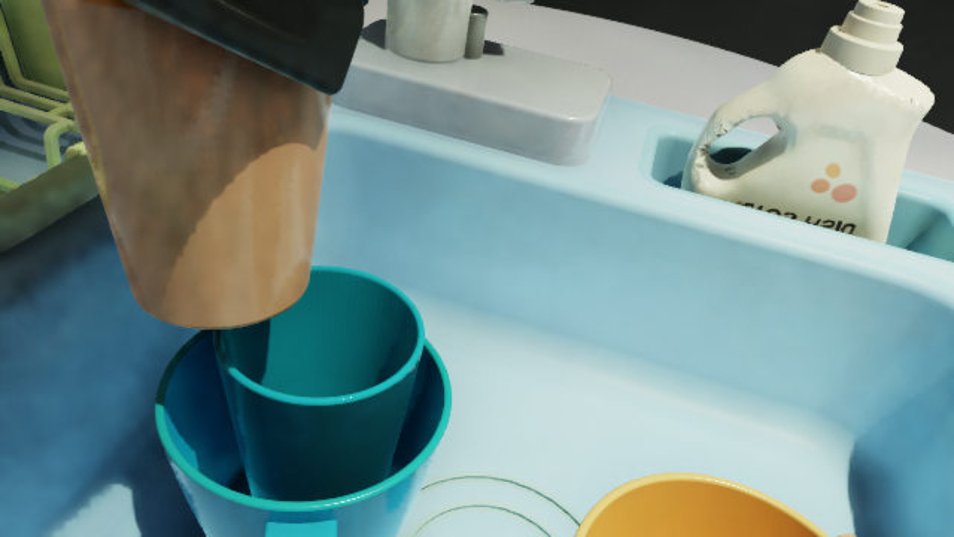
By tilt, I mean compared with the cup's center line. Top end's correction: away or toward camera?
toward
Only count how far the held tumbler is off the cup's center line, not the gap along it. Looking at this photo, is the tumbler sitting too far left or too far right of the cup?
It's sitting too far left.
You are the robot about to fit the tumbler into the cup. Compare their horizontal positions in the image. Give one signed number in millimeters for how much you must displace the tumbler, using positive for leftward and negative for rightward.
-18 mm
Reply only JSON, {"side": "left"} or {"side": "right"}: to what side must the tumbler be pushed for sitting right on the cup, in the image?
{"side": "right"}
